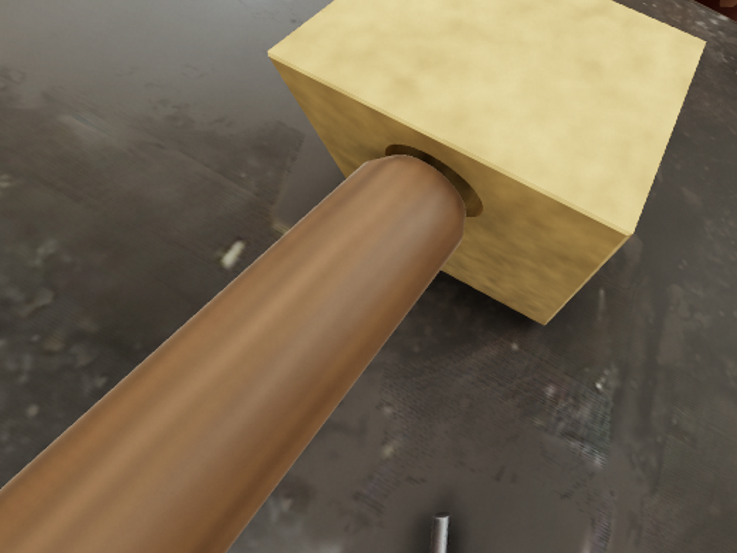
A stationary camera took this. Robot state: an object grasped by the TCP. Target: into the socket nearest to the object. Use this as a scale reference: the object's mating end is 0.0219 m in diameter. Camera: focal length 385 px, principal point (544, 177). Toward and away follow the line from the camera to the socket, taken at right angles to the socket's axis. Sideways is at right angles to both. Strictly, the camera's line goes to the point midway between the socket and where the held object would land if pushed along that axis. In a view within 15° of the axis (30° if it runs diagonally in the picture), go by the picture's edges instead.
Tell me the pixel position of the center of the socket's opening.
(434, 183)

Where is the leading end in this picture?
(428, 188)

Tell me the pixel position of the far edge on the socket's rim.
(423, 197)

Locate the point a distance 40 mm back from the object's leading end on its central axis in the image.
(228, 405)

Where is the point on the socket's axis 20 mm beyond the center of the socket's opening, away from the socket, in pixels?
(370, 269)

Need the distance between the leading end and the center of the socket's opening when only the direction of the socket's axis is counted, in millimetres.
3 mm

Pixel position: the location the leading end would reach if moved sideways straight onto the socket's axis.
(424, 196)

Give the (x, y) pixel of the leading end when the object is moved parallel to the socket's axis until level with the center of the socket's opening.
(438, 175)

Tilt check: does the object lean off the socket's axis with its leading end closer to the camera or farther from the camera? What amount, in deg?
farther, 7.2°

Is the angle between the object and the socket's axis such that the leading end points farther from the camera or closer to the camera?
farther

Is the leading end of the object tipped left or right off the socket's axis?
right

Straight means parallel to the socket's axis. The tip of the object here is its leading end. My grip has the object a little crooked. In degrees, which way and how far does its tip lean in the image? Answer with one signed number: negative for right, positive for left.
-5.2°

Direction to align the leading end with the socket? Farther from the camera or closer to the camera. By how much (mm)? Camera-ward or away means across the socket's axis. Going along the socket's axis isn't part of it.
farther, 5 mm

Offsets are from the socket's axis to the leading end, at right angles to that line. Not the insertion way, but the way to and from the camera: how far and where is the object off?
5 mm too close to the camera
